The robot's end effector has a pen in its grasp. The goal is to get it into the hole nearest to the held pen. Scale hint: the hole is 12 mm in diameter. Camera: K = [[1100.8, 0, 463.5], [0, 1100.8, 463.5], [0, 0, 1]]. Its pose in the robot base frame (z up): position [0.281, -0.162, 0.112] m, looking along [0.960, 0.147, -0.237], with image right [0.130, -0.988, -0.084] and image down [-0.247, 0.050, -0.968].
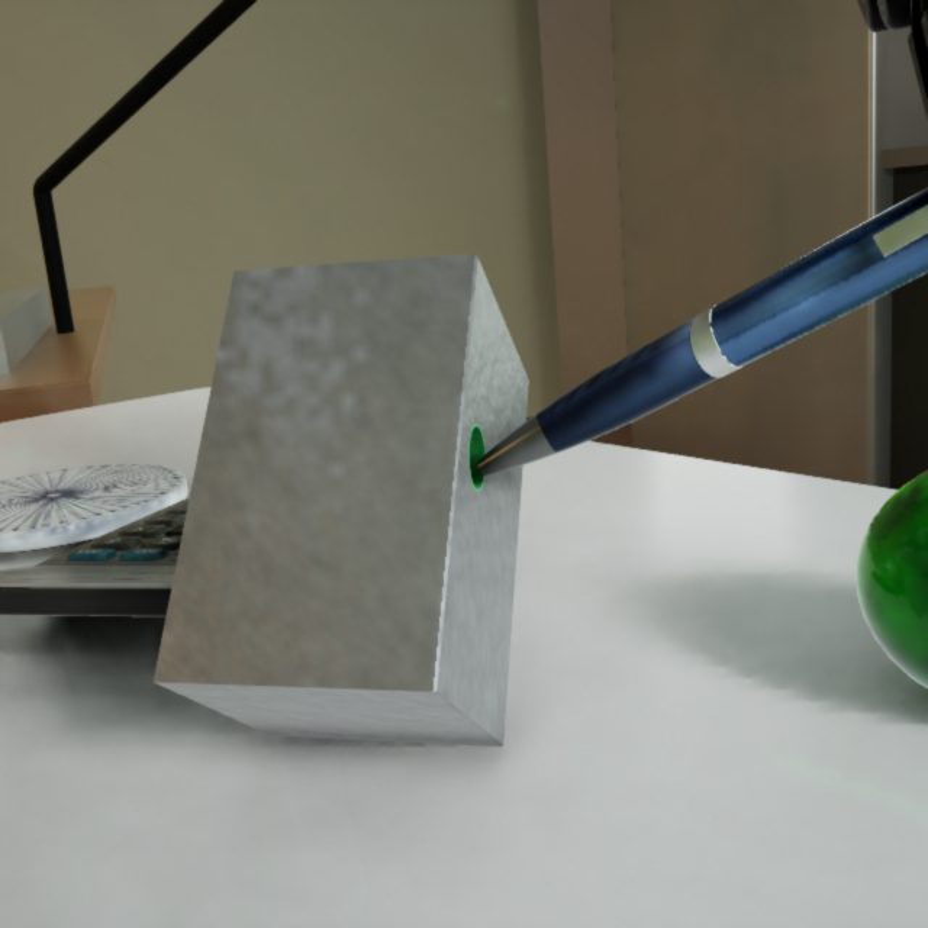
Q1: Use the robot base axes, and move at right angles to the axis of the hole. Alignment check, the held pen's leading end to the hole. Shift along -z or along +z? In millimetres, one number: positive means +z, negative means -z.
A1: 2
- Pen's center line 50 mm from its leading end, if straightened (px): (751, 463)
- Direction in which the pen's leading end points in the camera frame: [-0.86, 0.46, 0.23]
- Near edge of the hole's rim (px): (469, 457)
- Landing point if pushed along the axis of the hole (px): (476, 468)

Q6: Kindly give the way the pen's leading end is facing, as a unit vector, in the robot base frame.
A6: [-0.01, 0.90, -0.43]

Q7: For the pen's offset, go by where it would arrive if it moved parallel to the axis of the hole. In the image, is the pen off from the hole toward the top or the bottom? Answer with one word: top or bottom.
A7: bottom
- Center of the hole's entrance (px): (477, 457)

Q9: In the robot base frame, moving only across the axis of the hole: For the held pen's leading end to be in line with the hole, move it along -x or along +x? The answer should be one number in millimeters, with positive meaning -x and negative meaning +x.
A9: -1
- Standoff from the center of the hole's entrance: 1 mm
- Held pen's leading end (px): (481, 468)

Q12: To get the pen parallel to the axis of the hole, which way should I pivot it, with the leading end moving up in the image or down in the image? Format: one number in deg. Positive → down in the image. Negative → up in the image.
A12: -26

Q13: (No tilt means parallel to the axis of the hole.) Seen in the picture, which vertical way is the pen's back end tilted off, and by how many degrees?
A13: Up, 26°

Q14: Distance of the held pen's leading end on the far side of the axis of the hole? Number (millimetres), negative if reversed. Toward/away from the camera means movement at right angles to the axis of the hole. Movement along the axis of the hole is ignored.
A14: -1
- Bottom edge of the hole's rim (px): (477, 489)
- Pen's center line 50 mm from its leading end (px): (719, 341)
